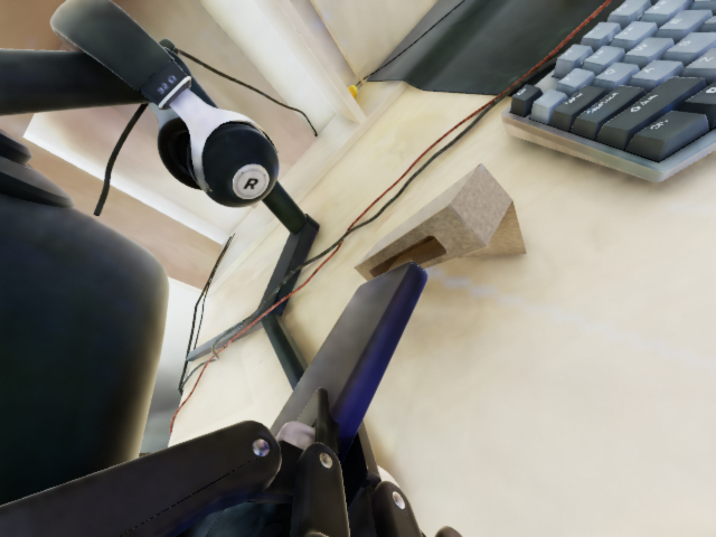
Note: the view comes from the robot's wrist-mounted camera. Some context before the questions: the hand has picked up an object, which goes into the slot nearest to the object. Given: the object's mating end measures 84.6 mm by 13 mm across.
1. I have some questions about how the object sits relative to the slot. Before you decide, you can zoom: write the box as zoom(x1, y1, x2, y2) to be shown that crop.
zoom(250, 170, 490, 410)
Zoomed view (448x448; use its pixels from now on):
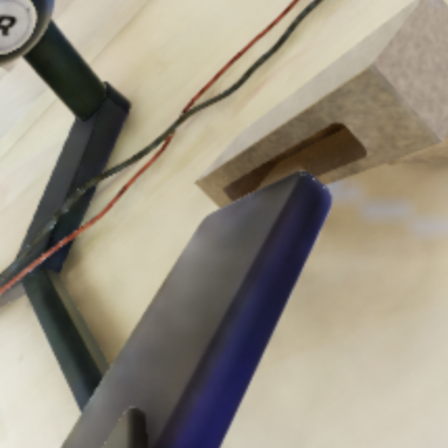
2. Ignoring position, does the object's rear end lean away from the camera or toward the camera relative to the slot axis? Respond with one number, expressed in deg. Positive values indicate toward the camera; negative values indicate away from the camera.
-3
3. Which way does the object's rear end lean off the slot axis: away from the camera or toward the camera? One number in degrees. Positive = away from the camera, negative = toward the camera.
3
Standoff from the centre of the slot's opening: 16.2 mm
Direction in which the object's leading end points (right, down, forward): [0.50, -0.77, 0.40]
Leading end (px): (257, 202)
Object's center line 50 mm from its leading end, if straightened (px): (172, 309)
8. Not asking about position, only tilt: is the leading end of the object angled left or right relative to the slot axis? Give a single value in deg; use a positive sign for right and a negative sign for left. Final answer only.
-8
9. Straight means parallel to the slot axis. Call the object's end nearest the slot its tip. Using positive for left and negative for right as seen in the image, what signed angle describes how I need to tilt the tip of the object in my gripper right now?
-8°
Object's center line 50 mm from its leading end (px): (189, 323)
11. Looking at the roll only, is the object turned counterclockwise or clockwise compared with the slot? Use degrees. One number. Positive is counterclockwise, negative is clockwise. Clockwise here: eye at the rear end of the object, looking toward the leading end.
1
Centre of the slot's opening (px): (277, 174)
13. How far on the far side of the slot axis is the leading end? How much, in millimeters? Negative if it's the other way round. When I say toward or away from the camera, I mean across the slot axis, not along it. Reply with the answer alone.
-1.6
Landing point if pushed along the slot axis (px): (279, 173)
